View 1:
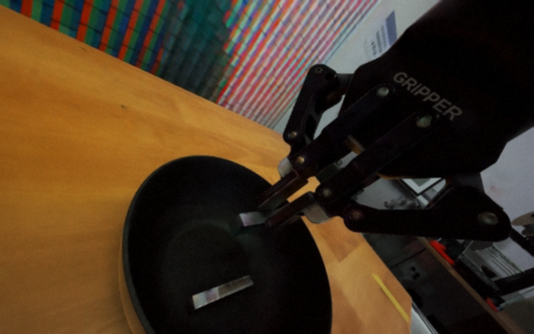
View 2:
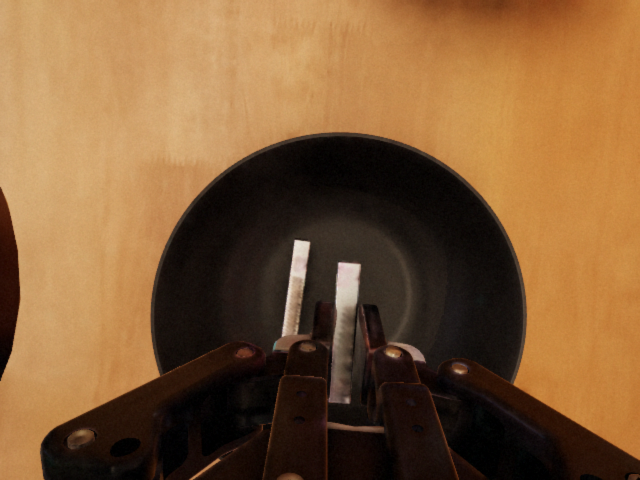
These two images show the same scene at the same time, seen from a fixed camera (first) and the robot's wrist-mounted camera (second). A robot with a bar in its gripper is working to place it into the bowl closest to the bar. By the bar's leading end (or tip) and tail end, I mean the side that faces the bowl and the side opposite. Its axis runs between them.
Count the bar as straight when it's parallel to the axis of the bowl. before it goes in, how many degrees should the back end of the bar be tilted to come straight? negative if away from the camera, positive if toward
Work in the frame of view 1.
-4°
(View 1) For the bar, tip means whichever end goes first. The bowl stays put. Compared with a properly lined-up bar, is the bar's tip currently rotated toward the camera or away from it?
The tip is rotated 4° away from the camera.
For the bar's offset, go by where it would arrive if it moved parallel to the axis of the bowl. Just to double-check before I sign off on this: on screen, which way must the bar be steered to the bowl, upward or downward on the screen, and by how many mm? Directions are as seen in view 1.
Downward, 1.0 mm
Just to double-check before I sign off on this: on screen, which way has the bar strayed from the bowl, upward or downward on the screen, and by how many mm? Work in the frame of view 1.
Upward, 1.0 mm
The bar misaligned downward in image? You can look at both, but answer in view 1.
No
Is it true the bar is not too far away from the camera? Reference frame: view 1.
Yes
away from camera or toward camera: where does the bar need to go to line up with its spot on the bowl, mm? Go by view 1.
away from camera, 1.2 mm
